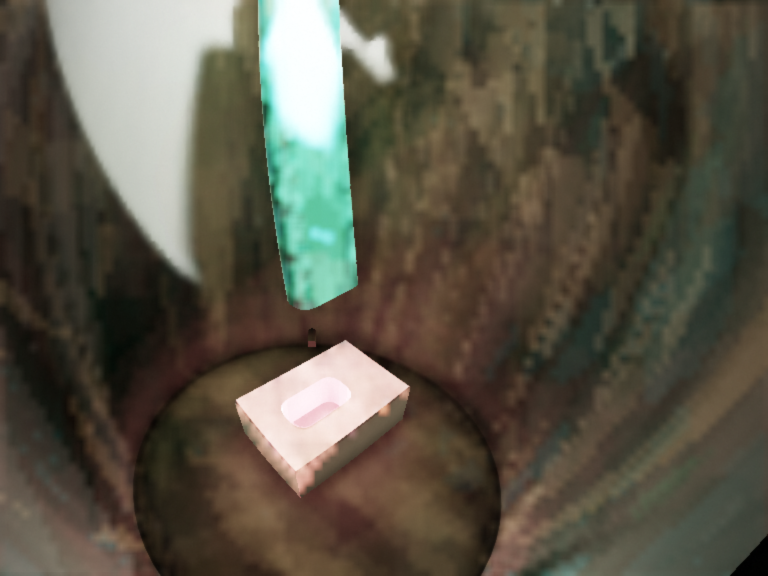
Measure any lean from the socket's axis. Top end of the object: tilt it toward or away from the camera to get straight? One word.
toward
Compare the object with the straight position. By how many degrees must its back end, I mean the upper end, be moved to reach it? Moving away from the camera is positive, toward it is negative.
-4°
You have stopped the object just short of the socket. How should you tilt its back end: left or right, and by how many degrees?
Right, 7°
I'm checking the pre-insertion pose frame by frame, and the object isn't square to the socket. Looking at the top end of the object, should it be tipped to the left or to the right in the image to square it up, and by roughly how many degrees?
To the right, about 7°
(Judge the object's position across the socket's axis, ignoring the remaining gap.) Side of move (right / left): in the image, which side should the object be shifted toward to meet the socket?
Left
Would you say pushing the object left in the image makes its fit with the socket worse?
No
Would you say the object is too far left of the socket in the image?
No
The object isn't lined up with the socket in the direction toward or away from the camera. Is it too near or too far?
Too far
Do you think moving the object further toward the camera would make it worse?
No
